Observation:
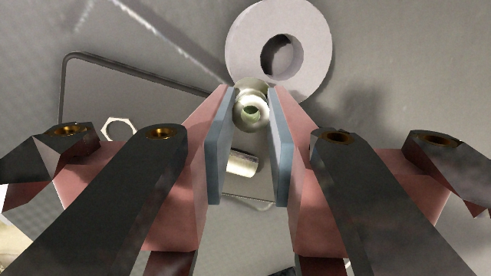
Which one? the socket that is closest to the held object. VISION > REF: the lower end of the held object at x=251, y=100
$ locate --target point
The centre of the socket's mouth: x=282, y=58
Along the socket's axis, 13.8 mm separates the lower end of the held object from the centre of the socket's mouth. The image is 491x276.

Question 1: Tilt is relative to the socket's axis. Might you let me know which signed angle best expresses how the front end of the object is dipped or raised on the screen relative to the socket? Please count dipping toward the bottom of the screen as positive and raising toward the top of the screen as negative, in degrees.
+5°
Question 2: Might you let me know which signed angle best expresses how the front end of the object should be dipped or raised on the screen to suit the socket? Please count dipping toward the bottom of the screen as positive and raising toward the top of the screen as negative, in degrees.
-5°
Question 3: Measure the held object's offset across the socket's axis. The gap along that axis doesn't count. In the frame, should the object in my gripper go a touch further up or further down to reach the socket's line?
up
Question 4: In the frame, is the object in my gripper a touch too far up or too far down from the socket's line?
down
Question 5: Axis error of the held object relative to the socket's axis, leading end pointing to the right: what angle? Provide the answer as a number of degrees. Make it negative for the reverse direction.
+11
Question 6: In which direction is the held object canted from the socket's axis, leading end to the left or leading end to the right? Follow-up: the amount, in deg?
Right, 11°
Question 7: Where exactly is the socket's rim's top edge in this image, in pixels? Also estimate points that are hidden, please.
x=283, y=33
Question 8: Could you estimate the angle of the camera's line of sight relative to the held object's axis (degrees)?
12°
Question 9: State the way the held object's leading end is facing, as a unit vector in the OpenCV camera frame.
[0.03, -0.36, 0.93]
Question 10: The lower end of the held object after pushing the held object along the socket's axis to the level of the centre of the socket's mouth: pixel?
x=246, y=93
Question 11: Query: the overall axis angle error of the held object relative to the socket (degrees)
12°
